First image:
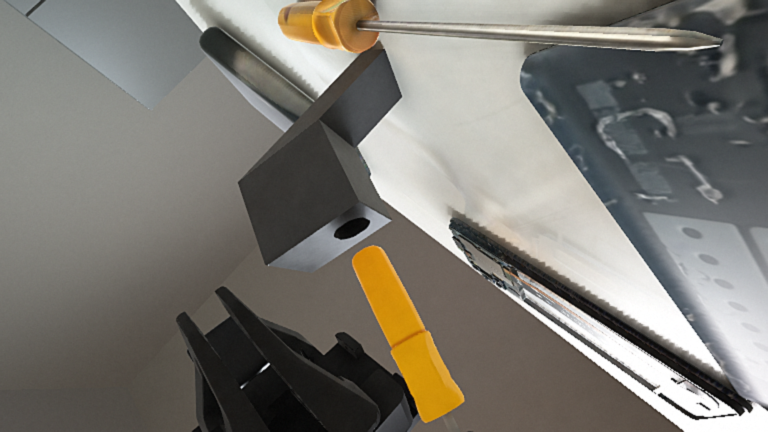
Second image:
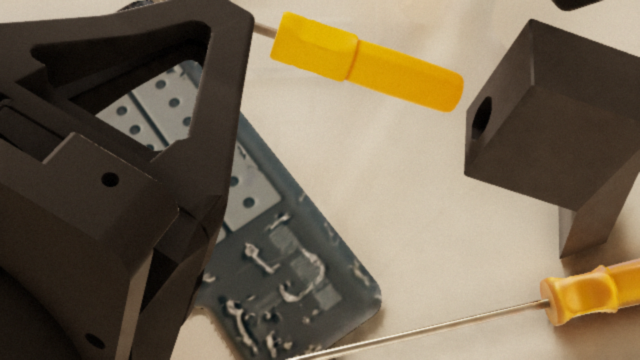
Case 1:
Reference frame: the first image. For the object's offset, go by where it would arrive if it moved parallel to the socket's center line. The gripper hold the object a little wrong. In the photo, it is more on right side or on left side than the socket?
Right side

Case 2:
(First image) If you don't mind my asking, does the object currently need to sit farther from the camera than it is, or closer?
closer

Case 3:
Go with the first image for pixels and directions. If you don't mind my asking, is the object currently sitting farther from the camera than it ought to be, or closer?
farther

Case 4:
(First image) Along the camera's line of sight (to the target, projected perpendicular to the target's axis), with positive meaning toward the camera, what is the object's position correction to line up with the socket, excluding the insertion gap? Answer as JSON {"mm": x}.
{"mm": 4.7}

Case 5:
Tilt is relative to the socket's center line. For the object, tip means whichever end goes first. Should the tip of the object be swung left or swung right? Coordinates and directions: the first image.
It should be swung right.

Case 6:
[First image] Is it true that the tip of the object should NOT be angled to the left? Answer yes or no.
yes

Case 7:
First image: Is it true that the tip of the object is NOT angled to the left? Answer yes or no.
no
